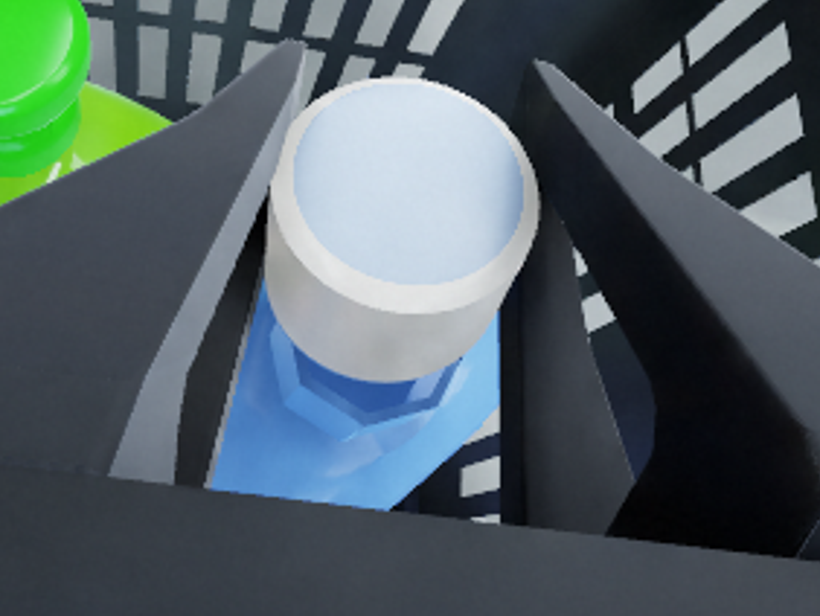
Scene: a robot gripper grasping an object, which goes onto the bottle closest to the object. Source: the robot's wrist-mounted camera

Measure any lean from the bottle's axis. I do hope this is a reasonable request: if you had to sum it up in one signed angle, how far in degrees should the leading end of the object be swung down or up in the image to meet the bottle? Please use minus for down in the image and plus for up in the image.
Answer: +11.7°
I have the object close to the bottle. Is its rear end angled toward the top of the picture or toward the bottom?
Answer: Top
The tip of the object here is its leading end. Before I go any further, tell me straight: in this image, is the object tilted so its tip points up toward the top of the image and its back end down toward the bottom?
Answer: No
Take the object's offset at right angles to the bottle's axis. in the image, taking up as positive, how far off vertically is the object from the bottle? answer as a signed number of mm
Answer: +6.0 mm
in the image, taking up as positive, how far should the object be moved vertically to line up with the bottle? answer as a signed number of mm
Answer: -6.0 mm
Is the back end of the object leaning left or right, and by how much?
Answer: Left, 4.3°
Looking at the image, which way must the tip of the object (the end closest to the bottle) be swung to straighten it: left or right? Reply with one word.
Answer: left
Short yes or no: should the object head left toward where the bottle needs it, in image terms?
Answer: No
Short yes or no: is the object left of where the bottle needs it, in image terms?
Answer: Yes
